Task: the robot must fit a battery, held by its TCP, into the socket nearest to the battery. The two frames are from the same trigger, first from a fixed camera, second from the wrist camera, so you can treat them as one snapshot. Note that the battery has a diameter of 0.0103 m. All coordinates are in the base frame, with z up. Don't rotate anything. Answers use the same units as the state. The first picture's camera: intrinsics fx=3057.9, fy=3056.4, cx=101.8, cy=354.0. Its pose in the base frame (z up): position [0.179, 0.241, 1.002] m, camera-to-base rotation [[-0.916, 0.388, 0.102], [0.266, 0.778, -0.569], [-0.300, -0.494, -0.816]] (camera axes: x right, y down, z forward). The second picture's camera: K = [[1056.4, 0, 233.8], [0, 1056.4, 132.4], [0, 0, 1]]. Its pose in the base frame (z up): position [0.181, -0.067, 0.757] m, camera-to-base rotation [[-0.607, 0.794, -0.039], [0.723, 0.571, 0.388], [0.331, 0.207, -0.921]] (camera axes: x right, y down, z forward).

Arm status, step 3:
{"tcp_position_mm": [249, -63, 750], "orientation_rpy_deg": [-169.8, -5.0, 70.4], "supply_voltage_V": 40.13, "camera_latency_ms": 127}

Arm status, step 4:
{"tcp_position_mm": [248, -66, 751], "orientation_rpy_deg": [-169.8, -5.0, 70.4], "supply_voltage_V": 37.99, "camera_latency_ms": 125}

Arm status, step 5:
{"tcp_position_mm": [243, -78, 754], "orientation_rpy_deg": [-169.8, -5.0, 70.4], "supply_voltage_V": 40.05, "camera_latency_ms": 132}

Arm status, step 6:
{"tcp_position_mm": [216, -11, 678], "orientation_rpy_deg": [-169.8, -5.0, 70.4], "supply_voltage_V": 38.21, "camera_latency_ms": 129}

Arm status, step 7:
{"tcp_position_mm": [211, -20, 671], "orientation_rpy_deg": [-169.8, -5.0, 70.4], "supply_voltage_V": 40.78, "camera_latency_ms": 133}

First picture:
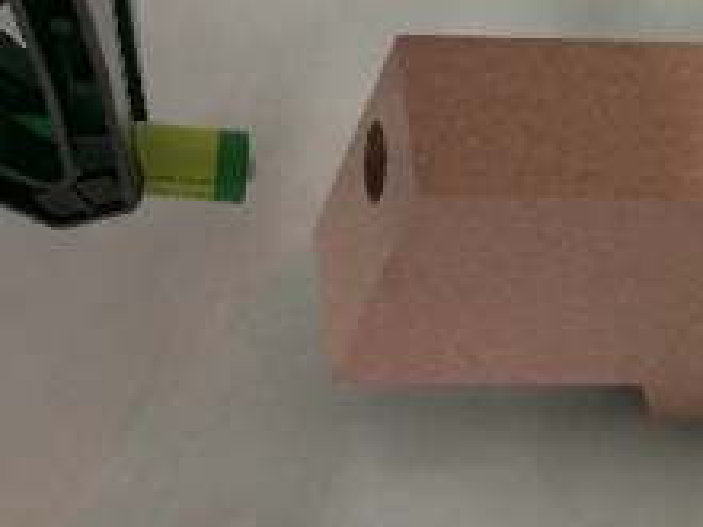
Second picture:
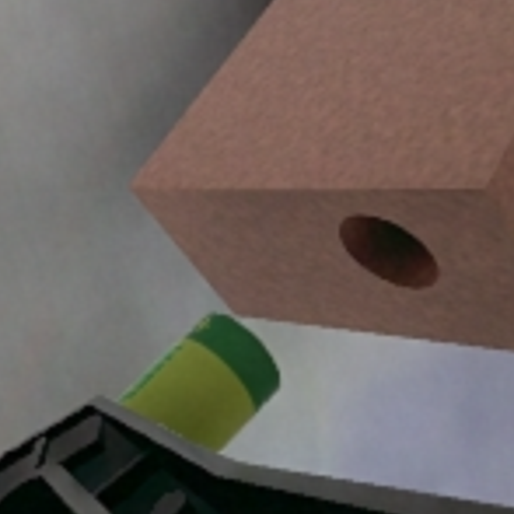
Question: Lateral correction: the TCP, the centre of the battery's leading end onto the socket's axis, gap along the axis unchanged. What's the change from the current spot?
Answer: [-2, 4, 6]

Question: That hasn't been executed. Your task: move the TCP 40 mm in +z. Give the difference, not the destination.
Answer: [0, 0, 40]
